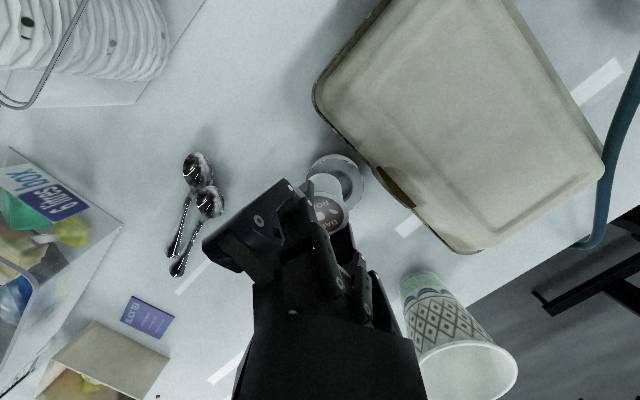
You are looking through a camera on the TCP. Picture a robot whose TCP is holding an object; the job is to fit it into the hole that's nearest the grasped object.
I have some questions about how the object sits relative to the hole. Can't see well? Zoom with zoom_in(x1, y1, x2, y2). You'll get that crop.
zoom_in(260, 140, 360, 240)
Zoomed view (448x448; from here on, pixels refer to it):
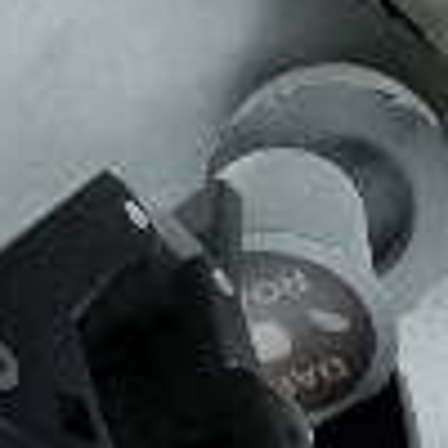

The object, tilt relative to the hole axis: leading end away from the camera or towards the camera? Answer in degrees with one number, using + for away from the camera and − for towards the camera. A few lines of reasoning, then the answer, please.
If it were straight, the object would be seen about 18° from end-on
It's seen about 33° from end-on
Its tail end leans 33 - 18 = 15° away from the camera, so its leading end points towards the camera
So: -15

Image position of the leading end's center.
x=284, y=217

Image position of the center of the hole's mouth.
x=331, y=214

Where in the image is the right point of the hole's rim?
x=416, y=221

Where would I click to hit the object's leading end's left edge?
x=204, y=211

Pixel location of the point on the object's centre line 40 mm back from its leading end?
x=269, y=325

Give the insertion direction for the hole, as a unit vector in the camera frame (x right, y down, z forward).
[0.06, -0.36, 0.93]

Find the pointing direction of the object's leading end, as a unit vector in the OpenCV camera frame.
[0.09, -0.58, 0.81]

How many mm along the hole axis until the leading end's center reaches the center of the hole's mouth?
Unclear at this size: about 0 to 20 mm. A closer look would settle it.

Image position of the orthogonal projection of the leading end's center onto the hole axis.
x=331, y=222

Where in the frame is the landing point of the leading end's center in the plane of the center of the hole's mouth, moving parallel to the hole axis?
x=285, y=209
